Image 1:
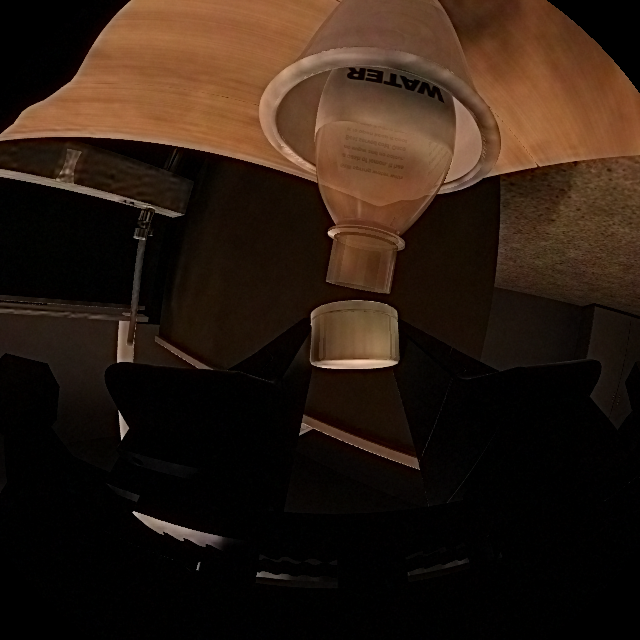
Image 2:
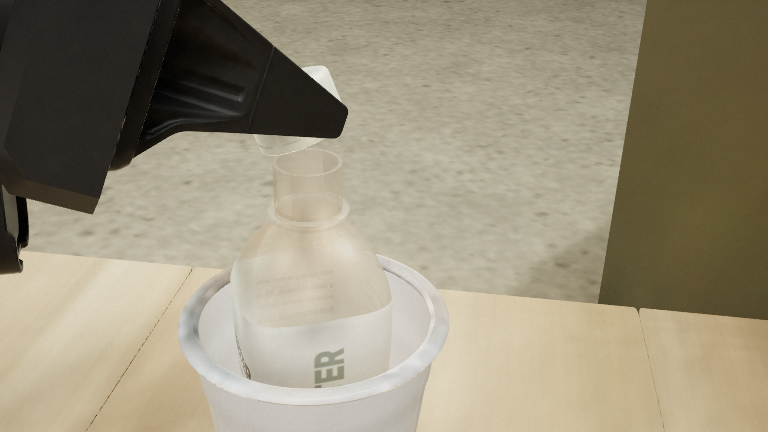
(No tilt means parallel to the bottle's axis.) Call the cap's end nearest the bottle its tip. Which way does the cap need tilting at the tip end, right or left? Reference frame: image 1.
Right
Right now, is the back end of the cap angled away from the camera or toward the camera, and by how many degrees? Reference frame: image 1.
Toward the camera, 19 degrees
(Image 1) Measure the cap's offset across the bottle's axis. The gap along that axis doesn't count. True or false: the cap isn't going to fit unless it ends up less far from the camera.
False
